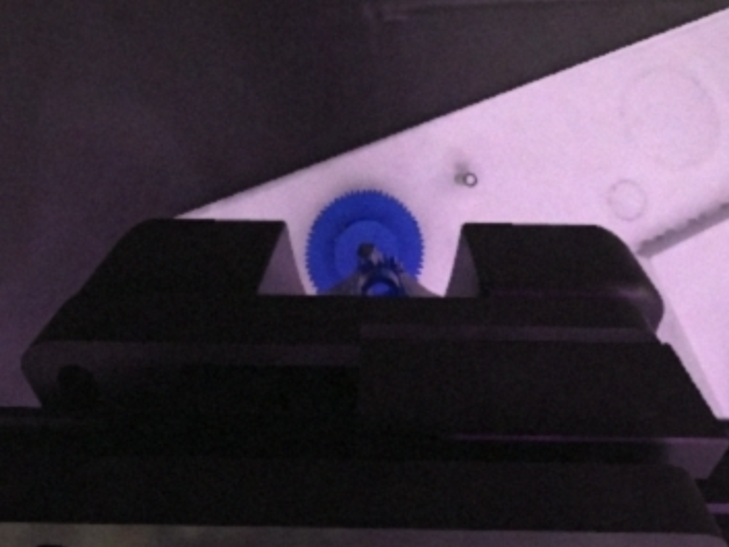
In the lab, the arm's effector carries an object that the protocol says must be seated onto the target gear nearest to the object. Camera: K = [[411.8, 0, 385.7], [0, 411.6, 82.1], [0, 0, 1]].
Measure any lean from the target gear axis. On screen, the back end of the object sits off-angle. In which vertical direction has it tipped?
Down
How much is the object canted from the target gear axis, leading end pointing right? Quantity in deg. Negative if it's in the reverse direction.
5
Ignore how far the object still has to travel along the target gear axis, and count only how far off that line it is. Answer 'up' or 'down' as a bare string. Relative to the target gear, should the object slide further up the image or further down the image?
up
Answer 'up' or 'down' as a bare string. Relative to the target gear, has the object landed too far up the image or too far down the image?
down
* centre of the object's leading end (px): (379, 279)
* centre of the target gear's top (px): (366, 254)
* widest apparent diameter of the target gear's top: 72 px
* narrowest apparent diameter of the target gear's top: 67 px
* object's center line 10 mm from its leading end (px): (379, 288)
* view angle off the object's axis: 17°
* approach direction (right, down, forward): [-0.10, 0.23, 0.97]
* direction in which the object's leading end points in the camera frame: [-0.02, 0.14, 0.99]
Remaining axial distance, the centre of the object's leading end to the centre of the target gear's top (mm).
Hard to tell from nearly end-on: probably 21 to 44 mm. A look from the side would help.
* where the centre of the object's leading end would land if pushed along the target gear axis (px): (373, 262)
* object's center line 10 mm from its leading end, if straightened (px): (382, 285)
